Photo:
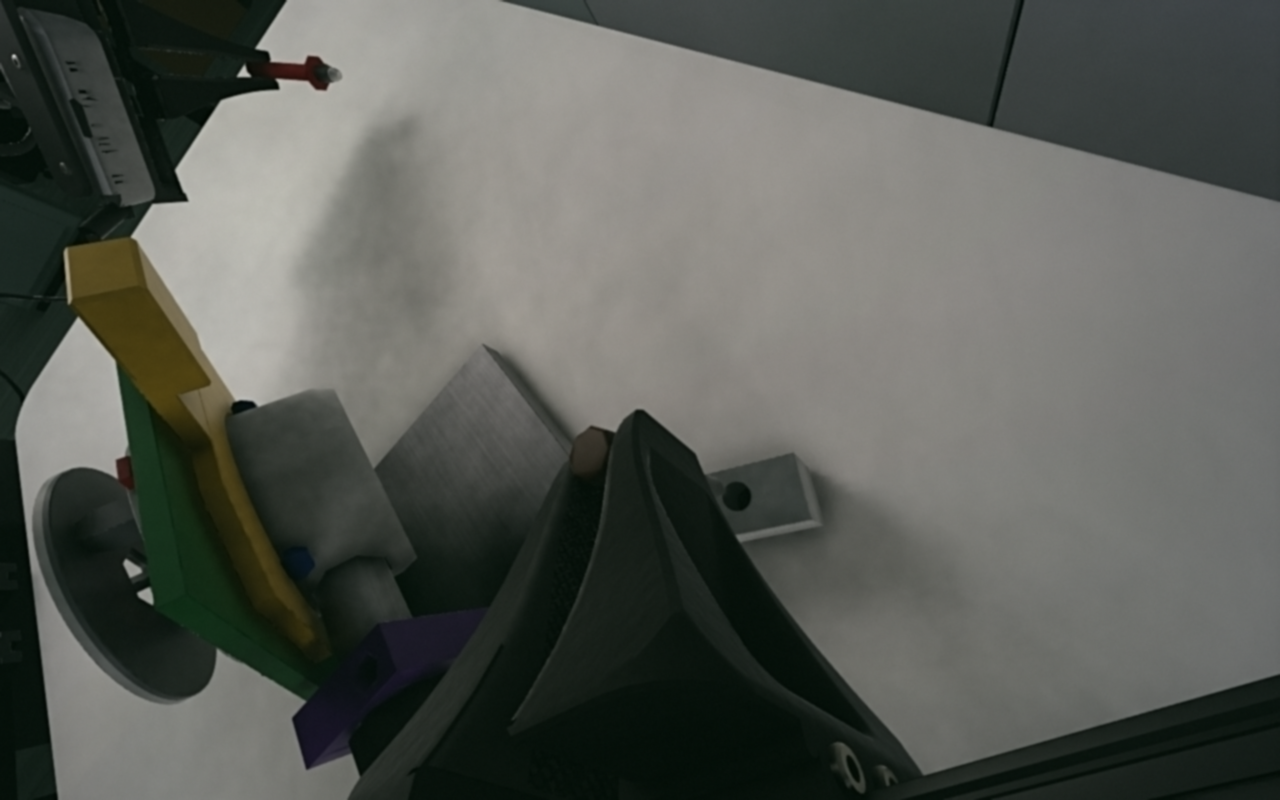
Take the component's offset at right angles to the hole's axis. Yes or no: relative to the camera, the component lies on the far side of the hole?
Yes

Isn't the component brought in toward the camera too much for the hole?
No

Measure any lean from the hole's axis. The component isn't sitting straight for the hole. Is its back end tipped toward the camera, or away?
Away
